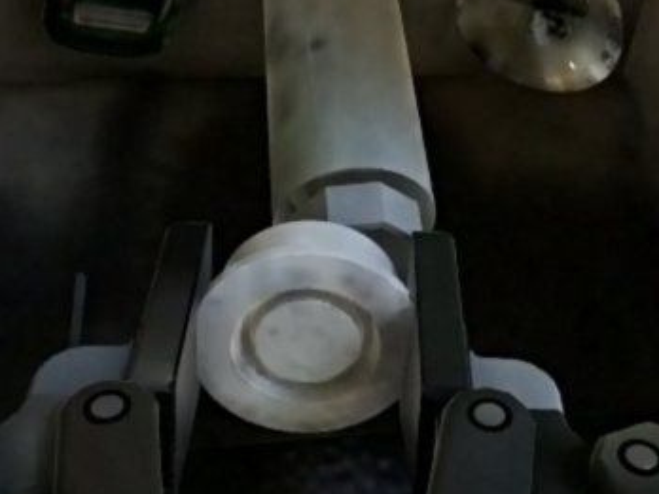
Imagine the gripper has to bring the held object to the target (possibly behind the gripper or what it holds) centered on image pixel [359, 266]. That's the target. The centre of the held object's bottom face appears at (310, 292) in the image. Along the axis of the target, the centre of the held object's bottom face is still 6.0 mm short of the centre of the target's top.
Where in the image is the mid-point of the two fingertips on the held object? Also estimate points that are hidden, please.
(311, 273)
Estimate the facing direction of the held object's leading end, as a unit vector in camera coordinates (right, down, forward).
[-0.04, -0.43, 0.90]
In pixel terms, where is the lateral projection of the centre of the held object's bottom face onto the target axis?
(363, 297)
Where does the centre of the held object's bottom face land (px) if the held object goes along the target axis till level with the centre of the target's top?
(307, 261)
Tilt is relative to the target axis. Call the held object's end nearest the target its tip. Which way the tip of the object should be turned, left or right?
It should be turned to the left.
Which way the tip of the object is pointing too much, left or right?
It points too much to the right.
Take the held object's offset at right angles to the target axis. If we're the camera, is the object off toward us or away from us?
toward us
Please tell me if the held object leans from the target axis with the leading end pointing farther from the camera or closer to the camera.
farther
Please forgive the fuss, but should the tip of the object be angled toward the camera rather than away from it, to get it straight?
Yes
